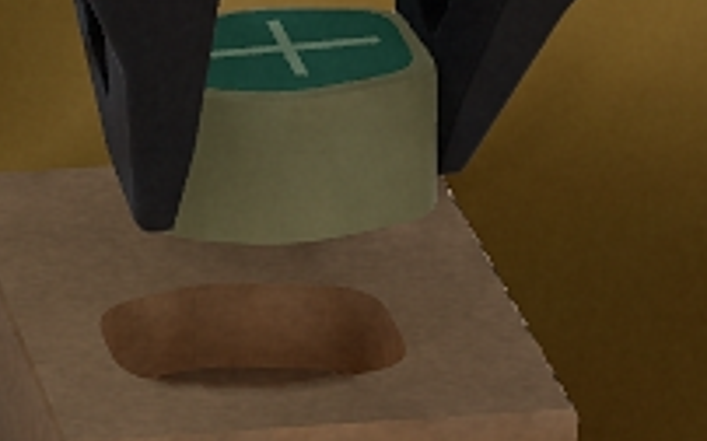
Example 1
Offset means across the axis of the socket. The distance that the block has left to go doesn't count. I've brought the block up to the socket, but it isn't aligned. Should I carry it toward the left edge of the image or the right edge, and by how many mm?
The left edge, 2.8 mm
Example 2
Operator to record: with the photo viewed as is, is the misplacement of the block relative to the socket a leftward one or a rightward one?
Rightward
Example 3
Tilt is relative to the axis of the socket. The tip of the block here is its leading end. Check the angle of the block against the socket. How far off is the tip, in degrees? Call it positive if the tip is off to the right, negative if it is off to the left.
+2.2°
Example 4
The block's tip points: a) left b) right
b
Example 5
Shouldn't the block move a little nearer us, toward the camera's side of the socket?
Yes
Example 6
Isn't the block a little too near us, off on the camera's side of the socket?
No
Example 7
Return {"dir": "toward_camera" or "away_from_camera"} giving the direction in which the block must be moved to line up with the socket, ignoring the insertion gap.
{"dir": "toward_camera"}
